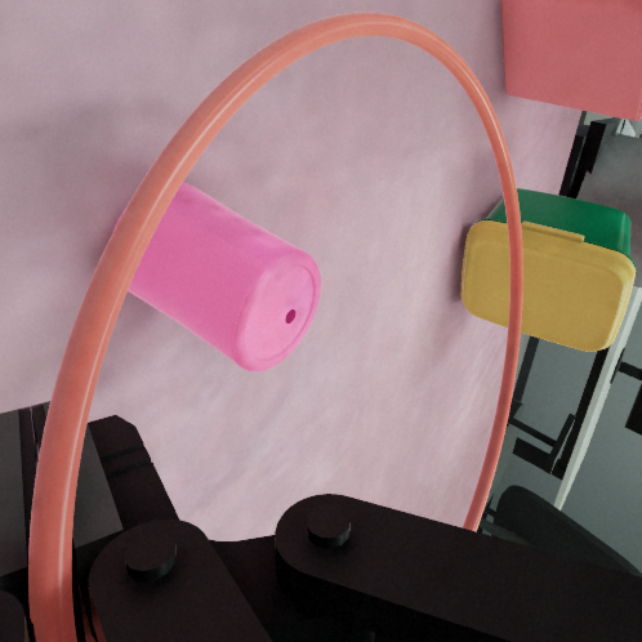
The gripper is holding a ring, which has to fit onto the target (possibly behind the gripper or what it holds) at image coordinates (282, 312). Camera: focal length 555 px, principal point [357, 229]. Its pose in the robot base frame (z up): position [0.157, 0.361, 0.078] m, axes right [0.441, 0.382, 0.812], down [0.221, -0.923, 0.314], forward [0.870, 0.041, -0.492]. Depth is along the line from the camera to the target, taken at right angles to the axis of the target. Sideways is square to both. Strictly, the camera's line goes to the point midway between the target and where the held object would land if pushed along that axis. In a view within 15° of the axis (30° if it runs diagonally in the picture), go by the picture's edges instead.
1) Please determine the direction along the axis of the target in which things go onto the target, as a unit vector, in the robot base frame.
[0.00, 0.00, -1.00]

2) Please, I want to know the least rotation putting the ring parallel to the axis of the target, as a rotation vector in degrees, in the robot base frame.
[12, 7, 0]

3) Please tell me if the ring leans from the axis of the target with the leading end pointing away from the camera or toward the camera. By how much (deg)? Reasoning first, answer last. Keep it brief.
Leading end at [390, 380]
10 mm back along its center line: [433, 393]
If it were straight, that would be at [432, 403]
The difference has a component of 2.1 px toward the camera
At about 1.4 px/mm, that's 2.1 / 1.4 = 1.5 mm
Its back end leans asin(1.5 / 10) = 9° that way, so its leading end points away from the camera
=> 9° away

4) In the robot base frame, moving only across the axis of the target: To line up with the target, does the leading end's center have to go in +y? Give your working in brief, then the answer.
Move down in the image ≈ -2.0 mm, along [-0.18, -0.98, 0.00]
Move away from the camera ≈ -11.6 mm, along [0.98, -0.18, 0.00]
y: -2.0 × -0.98 + -11.6 × -0.18 = 4.0 mm
=> yes

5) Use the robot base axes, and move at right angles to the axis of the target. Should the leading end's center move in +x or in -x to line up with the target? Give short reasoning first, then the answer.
Move down in the image ≈ -2.0 mm, along [-0.18, -0.98, 0.00]
Move away from the camera ≈ -11.6 mm, along [0.98, -0.18, 0.00]
x: -2.0 × -0.18 + -11.6 × 0.98 = -11.0 mm
=> -x

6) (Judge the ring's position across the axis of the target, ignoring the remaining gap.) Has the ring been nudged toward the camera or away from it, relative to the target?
Away from it

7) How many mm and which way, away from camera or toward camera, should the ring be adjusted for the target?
11.6 mm toward the camera.
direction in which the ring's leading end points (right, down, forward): [-0.82, -0.09, 0.57]
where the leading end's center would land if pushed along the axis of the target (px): [302, 333]
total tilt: 14°
